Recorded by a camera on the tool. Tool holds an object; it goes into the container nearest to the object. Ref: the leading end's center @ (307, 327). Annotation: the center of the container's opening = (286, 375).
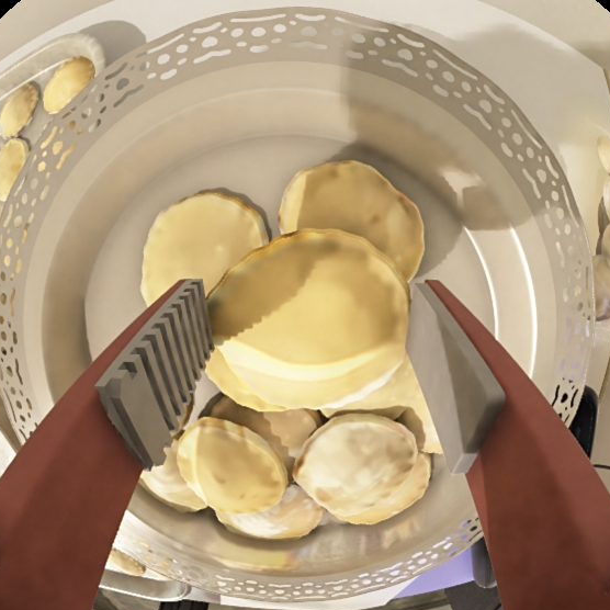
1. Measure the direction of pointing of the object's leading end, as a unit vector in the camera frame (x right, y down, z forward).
[0.03, -0.39, 0.92]
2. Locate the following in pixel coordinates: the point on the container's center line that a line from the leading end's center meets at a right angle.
(285, 403)
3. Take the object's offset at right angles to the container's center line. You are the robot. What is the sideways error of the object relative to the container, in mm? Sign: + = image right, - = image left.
+6.1 mm
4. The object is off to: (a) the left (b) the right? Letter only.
b
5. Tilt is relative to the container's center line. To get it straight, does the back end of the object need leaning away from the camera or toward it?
Toward the camera
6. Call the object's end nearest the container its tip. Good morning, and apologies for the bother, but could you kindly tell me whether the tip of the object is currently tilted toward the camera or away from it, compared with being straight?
Toward
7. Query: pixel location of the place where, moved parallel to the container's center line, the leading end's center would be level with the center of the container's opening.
(305, 312)
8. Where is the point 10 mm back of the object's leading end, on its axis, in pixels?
(305, 340)
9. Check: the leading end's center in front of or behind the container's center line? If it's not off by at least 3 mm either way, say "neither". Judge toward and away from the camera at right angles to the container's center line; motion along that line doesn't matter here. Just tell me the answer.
in front
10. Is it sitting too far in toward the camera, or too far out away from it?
Too far in toward the camera
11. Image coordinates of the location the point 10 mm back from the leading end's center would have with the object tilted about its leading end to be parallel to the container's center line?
(308, 337)
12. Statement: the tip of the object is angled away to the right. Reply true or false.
true
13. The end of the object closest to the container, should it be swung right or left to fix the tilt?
It should be swung left.
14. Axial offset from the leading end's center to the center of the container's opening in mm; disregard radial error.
20.3 mm
